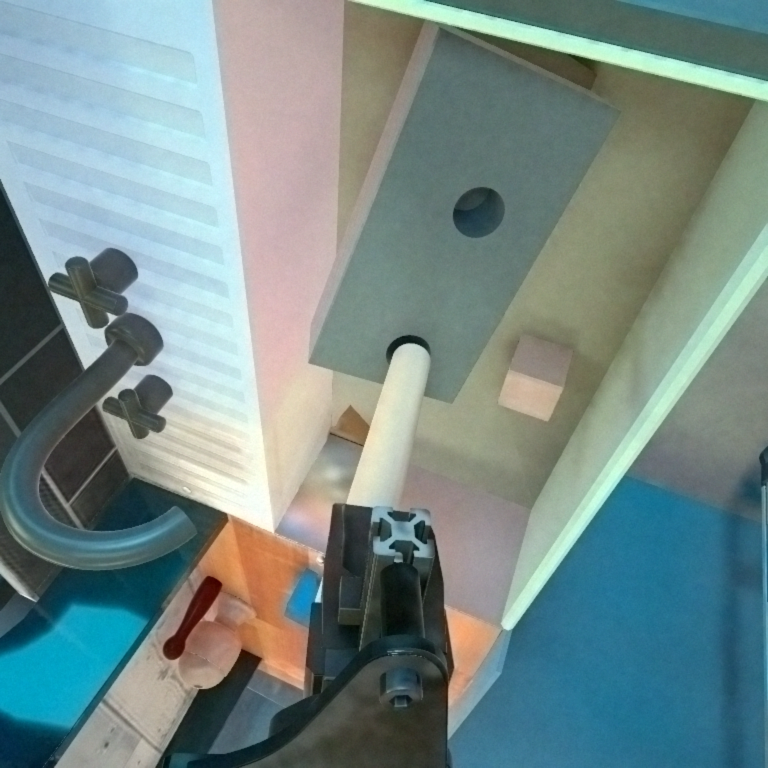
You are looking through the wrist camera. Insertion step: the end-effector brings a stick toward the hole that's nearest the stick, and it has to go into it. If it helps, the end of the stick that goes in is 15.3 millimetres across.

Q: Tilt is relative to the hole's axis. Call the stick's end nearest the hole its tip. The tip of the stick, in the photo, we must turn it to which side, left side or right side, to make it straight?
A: left
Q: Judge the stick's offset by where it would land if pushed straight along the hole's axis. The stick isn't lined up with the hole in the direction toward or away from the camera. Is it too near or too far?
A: Too near
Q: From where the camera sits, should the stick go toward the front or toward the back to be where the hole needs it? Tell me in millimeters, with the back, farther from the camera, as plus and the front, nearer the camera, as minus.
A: +2.3 mm
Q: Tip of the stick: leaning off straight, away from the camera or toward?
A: Away
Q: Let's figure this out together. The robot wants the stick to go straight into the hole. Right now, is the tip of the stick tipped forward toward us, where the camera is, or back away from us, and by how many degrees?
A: Back away from us, 6.6 degrees.
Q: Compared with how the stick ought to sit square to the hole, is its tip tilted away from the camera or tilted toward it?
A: Away from the camera
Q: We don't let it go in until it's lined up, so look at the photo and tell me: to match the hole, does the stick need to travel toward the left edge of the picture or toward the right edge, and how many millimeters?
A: Toward the left edge, 1.0 mm
